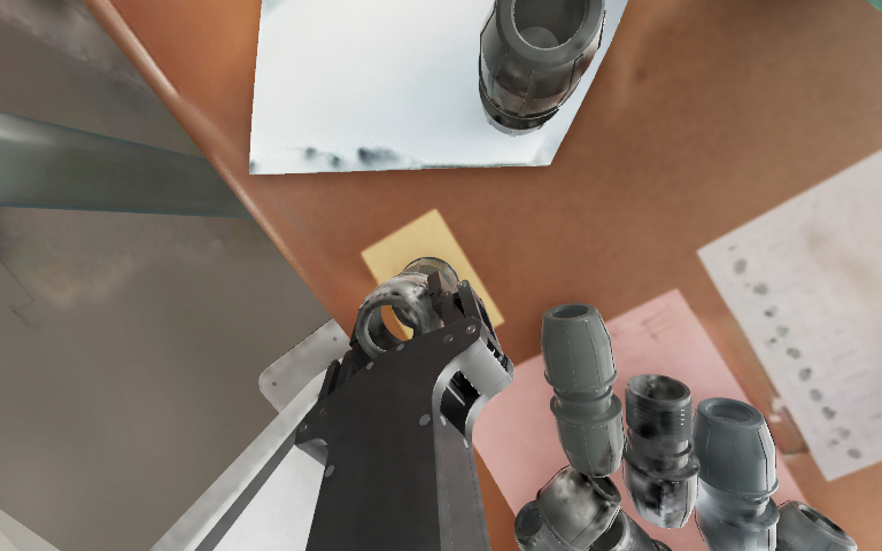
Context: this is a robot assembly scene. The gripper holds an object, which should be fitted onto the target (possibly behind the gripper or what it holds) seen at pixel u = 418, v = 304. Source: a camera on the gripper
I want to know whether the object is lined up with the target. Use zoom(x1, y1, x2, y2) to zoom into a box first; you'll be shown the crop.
zoom(340, 260, 460, 380)
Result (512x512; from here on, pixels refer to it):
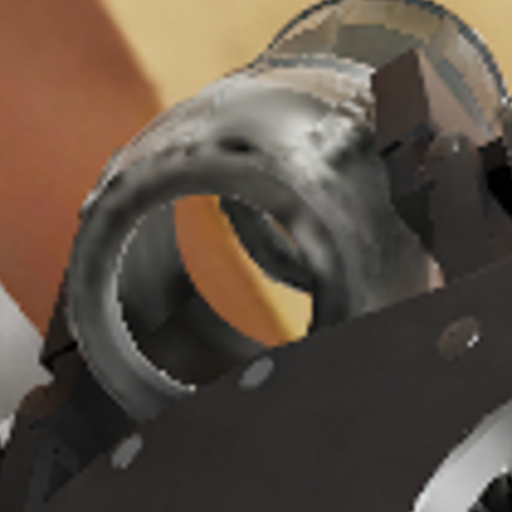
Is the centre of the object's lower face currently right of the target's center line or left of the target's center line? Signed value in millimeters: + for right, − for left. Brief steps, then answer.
Leading end at [308, 217], target at [333, 192]
Gap along the axis ≈ 7.3 mm
Pushed straight on, it lands at [318, 202]
Its miss has a component of 15.2 px left
Scale that way ≈ 6.71 px/mm
Offset = 15.2 / 6.71 = 2.3 mm
So: -2.3
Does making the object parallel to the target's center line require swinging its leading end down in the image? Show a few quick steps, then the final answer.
Leading end at [308, 217]
30 mm back along its center line: [248, 265]
If it were straight, that would be at [260, 292]
The difference has a component of 25.5 px up in the image
At about 7.78 px/mm, that's 25.5 / 7.78 = 3.3 mm
Its tail end leans asin(3.3 / 30) = 6° that way, so its leading end points down in the image
So: no
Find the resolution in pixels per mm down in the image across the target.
6.6
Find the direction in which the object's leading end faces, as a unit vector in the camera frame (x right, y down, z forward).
[0.16, -0.10, 0.98]
